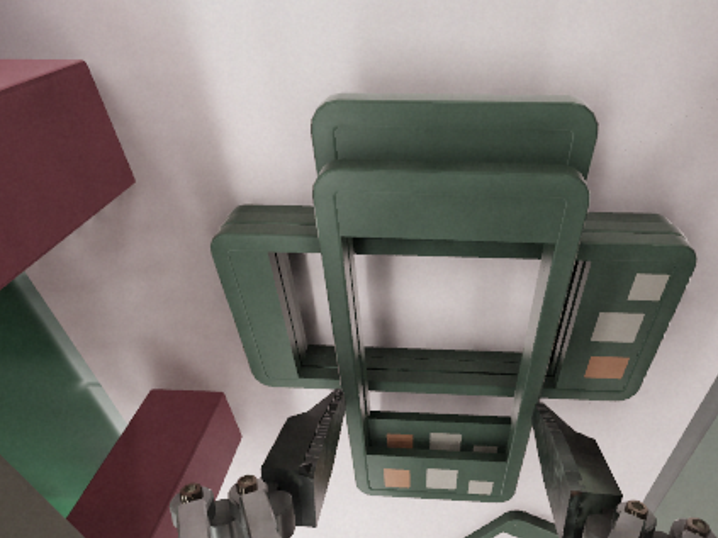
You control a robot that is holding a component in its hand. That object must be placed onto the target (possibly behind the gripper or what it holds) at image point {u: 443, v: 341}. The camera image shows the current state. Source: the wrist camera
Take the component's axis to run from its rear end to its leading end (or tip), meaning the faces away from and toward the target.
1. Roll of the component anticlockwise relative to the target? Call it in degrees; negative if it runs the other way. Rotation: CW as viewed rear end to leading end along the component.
0
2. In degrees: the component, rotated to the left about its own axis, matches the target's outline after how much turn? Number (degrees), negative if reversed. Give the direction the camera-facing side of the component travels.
0
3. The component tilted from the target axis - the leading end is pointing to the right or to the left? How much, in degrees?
0 degrees
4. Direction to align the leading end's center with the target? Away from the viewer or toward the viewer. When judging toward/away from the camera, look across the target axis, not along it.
Toward
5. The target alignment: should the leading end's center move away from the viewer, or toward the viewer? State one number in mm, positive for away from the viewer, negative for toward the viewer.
-15.3
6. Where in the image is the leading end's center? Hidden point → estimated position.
(440, 372)
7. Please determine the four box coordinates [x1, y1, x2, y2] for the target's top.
[302, 97, 609, 471]
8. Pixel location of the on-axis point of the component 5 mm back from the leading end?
(440, 381)
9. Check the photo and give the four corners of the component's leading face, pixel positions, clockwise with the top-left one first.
(312, 157), (592, 165), (511, 491), (359, 483)
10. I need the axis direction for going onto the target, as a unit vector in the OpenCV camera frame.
[0.06, -0.65, 0.76]
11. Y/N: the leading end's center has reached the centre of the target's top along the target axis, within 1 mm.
Yes
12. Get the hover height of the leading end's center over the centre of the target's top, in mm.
1.0
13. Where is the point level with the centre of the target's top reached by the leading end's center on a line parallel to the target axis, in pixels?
(440, 370)
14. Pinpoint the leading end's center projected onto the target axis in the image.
(443, 343)
